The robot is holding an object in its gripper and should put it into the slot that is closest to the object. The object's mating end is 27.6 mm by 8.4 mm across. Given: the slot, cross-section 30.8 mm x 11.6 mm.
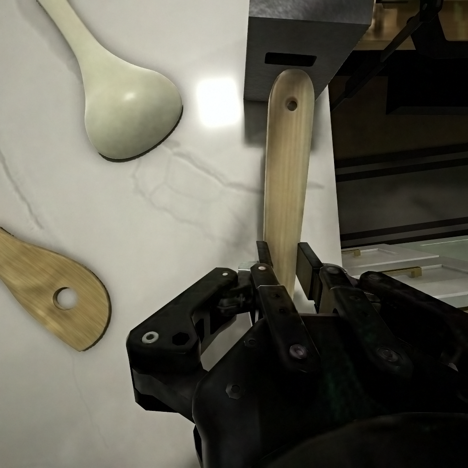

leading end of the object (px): [293, 71]
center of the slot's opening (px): [289, 59]
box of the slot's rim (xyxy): [263, 52, 318, 67]
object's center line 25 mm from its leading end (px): [289, 114]
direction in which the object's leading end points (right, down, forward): [0.05, -0.98, -0.17]
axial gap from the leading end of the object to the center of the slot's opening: 7.7 mm
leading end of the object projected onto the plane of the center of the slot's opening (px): [294, 57]
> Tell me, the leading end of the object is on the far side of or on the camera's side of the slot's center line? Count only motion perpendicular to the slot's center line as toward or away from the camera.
camera's side
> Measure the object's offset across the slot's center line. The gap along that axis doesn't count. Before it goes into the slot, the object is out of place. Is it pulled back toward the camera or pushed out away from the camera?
Pulled back
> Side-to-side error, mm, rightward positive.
2.8 mm
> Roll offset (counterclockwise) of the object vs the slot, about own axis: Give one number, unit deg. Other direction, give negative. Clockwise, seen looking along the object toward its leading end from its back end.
-1
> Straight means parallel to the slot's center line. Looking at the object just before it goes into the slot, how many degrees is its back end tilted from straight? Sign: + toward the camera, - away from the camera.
-4°
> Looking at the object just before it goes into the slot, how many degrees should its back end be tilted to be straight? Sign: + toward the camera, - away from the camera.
+4°
